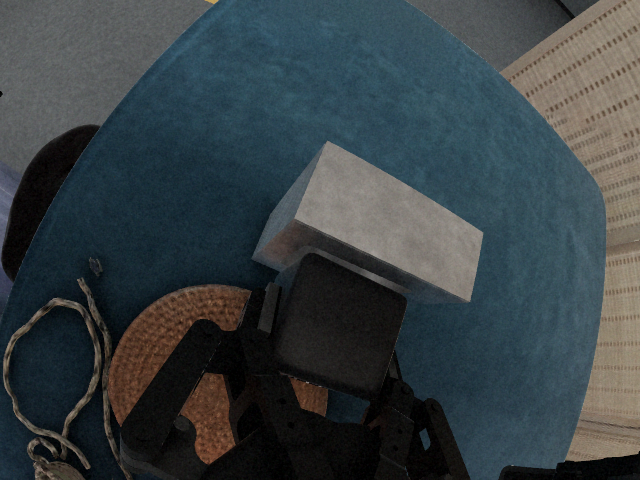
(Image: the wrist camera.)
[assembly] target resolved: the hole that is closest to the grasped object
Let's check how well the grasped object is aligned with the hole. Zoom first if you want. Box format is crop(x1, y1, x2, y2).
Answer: crop(250, 210, 520, 480)
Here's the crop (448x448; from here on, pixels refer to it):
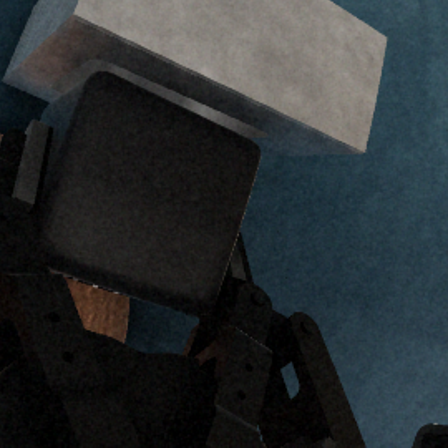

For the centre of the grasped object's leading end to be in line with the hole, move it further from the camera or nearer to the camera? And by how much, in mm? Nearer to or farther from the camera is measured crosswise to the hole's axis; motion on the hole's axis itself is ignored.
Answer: Unclear from this view: somewhere between 10.0 mm nearer and 1.0 mm further. A closer look or another angle would help.

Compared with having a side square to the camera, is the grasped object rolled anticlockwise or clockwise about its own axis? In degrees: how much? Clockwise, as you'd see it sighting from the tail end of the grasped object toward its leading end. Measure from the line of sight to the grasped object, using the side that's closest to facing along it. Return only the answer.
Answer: 19.9° clockwise

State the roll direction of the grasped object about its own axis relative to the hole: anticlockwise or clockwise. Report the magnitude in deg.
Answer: 0.2° anticlockwise

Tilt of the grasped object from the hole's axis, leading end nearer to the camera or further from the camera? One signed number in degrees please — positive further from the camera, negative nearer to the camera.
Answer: 3.9

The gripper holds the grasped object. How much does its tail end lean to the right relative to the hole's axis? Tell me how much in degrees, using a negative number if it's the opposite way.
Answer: 1.0
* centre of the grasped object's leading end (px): (143, 117)
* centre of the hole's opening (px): (145, 108)
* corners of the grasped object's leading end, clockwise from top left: (46, 99), (101, 63), (263, 137), (170, 152)
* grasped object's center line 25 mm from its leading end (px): (119, 188)
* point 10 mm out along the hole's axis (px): (135, 136)
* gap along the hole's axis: 3.0 mm
